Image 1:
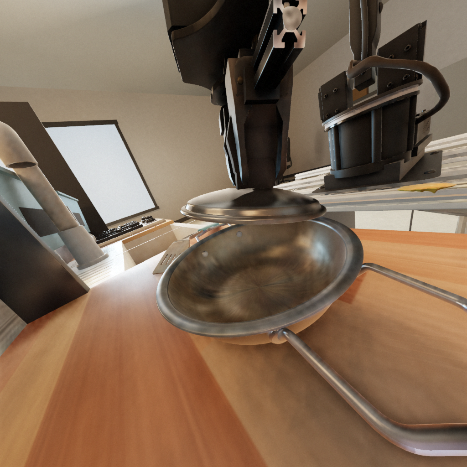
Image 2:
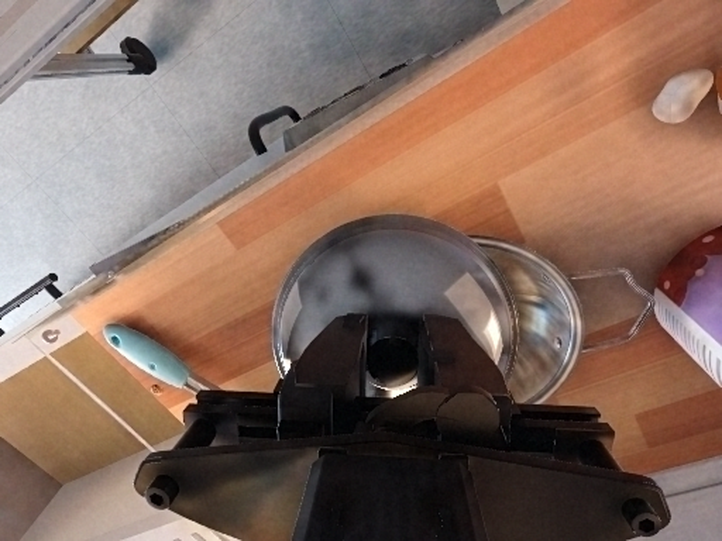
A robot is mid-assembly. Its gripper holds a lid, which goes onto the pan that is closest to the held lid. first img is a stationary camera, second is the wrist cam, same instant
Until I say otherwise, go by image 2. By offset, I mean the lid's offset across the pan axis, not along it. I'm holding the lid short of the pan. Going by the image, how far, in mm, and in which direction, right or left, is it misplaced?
25.1 mm, left
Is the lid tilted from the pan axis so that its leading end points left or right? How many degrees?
3° left
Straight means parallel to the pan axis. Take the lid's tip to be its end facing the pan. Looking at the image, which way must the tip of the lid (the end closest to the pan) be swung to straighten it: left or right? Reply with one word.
right
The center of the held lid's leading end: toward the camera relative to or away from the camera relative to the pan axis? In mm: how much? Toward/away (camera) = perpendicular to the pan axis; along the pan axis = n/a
16.3 mm toward
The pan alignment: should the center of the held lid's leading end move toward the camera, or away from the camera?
away
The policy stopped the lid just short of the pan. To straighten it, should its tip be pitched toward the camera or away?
Its tip should be pitched toward the camera.
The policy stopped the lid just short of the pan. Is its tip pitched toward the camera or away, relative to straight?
Its tip is pitched away from the camera.
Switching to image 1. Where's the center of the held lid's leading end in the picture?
(249, 208)
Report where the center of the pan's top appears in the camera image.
(246, 246)
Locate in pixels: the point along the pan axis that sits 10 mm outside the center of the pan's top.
(240, 229)
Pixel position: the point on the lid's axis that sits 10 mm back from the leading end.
(249, 193)
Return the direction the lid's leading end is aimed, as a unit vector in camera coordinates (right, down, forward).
[0.02, 0.95, 0.31]
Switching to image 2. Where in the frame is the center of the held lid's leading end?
(392, 336)
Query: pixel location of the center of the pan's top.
(459, 345)
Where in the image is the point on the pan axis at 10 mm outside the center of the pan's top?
(462, 361)
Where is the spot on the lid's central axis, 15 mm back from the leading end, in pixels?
(392, 352)
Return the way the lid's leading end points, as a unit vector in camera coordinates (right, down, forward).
[0.08, -0.19, 0.98]
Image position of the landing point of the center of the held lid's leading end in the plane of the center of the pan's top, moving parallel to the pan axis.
(393, 316)
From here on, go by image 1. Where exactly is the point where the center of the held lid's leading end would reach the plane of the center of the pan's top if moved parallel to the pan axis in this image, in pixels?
(254, 226)
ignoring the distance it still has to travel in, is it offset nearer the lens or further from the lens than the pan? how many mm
further from the lens, 28.7 mm
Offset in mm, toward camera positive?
-28.7 mm
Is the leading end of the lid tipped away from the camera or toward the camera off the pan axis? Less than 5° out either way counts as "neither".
neither
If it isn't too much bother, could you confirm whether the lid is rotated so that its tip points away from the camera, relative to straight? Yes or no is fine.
No
